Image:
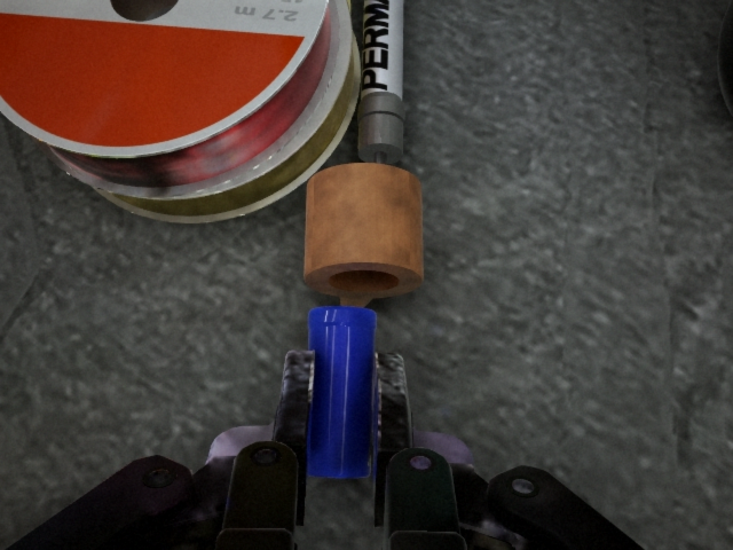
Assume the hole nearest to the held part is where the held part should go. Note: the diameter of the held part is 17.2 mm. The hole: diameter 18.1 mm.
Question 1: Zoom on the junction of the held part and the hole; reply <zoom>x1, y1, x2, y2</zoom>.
<zoom>210, 190, 520, 500</zoom>
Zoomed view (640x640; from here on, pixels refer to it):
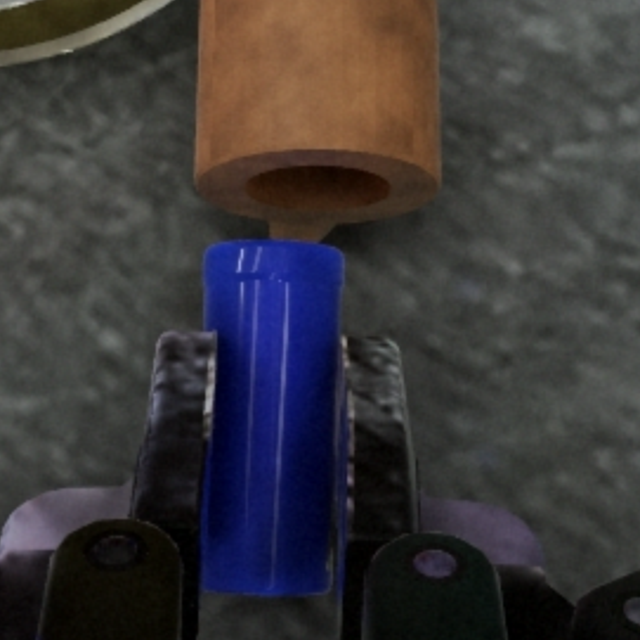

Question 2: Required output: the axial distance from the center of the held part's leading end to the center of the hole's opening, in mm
7.1 mm

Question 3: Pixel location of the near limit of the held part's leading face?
(273, 237)

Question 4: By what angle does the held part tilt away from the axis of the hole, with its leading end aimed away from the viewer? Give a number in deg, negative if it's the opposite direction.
-6.8

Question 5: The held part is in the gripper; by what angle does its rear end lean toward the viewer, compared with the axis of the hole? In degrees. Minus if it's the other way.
-6.8

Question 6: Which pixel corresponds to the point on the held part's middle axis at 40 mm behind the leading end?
(264, 588)

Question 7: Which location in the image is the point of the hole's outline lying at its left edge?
(243, 188)

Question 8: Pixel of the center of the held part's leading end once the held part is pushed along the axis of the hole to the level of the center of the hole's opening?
(275, 193)

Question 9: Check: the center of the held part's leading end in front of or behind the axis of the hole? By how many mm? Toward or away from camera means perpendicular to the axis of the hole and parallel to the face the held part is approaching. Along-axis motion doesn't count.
Behind, 2.0 mm

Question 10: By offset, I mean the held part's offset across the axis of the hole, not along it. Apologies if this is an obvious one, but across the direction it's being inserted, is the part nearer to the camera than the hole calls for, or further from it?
further

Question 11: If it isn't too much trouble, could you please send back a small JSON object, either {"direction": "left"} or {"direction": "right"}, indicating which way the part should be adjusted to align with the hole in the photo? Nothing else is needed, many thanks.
{"direction": "right"}

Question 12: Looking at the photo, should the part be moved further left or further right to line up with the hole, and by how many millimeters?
Further right, 5.2 mm

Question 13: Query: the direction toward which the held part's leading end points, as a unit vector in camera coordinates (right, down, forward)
[0.02, -0.98, 0.20]

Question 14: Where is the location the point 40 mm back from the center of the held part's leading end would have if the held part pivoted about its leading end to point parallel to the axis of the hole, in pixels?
(269, 588)

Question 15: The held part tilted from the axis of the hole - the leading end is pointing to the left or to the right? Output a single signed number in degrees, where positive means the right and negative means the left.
0.8

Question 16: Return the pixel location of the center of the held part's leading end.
(274, 249)
